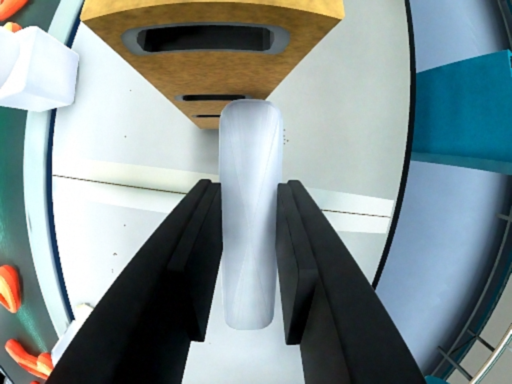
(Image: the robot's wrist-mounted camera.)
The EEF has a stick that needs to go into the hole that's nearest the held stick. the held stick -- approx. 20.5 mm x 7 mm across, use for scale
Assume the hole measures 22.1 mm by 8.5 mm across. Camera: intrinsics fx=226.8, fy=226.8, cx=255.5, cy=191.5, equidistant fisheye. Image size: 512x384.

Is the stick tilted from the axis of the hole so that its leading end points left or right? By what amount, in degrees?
0°
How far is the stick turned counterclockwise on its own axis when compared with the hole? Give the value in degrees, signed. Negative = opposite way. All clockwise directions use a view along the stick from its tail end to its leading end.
4
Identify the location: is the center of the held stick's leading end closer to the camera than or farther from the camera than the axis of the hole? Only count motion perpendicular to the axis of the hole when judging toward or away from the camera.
Closer
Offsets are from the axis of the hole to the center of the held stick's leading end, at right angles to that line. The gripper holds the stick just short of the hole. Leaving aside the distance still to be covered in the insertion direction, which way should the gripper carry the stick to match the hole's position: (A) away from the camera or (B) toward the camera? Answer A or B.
A
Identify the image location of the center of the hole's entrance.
(213, 97)
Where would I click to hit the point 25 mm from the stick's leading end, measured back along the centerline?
(250, 175)
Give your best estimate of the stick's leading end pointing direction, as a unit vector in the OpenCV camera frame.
[0.02, -0.99, -0.16]
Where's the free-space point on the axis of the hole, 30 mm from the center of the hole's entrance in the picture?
(212, 185)
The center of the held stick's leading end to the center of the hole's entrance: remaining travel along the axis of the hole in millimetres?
1.3 mm
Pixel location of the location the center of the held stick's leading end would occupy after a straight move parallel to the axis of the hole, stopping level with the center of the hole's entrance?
(252, 95)
